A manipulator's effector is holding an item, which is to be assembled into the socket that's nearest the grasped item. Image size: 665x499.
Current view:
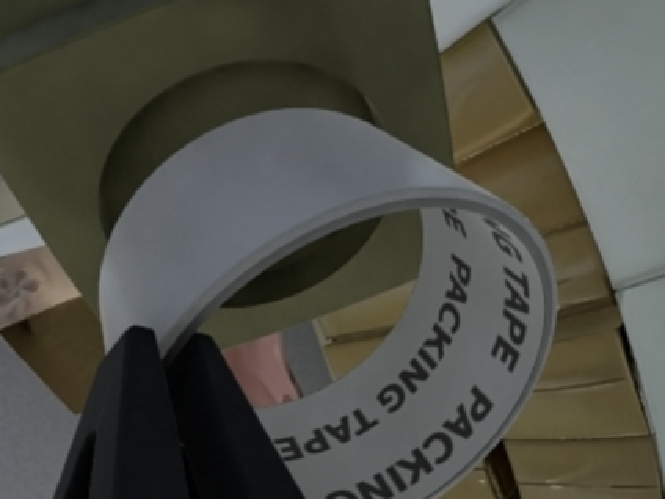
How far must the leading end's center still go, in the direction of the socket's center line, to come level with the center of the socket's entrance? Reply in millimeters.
33.6 mm

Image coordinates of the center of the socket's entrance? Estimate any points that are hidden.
(252, 201)

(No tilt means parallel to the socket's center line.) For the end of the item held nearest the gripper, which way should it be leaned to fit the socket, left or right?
left

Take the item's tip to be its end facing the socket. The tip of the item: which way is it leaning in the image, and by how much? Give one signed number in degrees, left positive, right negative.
10°

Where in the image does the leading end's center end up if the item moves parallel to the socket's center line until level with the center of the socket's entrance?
(253, 199)

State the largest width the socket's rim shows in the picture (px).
301 px

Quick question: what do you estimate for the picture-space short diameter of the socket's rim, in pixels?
241 px

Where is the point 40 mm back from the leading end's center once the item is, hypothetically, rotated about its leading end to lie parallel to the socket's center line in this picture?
(326, 428)

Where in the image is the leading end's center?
(281, 283)

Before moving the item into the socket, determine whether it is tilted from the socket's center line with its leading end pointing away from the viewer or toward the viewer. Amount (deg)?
away, 11 deg

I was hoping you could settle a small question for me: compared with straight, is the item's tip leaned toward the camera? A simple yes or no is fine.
No

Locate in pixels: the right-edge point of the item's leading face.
(432, 211)

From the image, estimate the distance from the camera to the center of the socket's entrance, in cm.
16.3 cm

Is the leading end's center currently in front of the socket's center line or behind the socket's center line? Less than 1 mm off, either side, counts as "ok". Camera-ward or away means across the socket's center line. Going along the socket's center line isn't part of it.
ok
